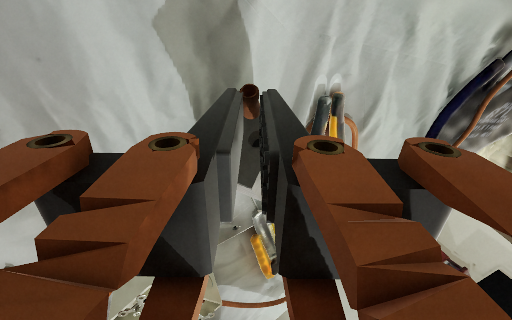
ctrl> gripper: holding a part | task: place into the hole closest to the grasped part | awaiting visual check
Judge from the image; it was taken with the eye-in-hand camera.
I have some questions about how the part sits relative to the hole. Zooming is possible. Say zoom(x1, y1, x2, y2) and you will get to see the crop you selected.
zoom(220, 80, 320, 180)
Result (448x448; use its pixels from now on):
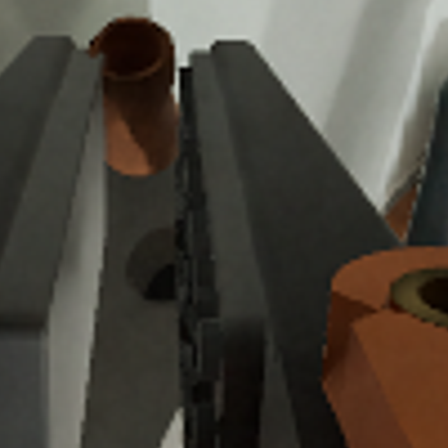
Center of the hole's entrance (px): (169, 263)
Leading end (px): (145, 148)
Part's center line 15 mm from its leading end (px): (133, 63)
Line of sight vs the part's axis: 32.7°
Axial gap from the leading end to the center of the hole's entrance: 22 mm
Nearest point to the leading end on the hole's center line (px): (134, 176)
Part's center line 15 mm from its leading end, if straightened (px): (114, 66)
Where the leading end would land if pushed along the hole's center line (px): (178, 238)

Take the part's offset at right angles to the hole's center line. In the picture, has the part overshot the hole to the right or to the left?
It has overshot to the right.

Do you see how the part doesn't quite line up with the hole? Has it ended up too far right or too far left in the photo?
It's ended up too far right.

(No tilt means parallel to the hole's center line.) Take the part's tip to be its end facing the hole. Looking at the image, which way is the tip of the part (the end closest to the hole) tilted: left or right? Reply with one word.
left

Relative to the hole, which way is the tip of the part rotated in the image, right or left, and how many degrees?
Left, 6.7 degrees

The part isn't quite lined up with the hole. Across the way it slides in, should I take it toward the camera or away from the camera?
toward

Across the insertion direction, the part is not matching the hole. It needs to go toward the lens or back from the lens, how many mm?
Toward the lens, 3 mm.
